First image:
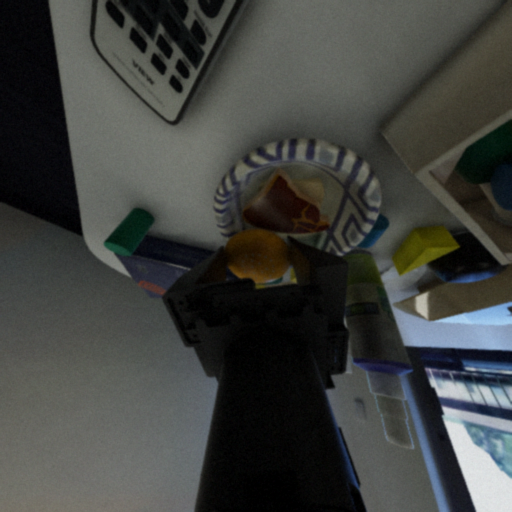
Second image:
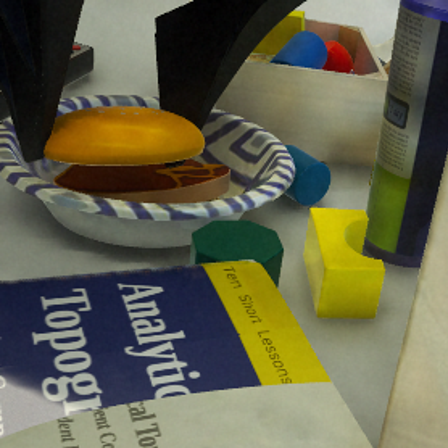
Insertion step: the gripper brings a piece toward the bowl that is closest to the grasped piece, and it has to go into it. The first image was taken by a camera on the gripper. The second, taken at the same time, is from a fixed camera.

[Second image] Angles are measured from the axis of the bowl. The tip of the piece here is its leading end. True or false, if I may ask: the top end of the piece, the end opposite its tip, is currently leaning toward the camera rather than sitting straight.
False
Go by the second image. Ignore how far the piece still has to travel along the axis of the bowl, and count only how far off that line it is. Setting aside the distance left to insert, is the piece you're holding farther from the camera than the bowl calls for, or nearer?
Nearer
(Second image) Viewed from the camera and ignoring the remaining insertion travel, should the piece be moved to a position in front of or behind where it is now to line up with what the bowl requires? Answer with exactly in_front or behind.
behind
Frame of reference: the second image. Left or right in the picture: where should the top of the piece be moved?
Right
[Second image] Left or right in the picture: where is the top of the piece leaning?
Left
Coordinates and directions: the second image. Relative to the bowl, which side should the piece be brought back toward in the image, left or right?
Right
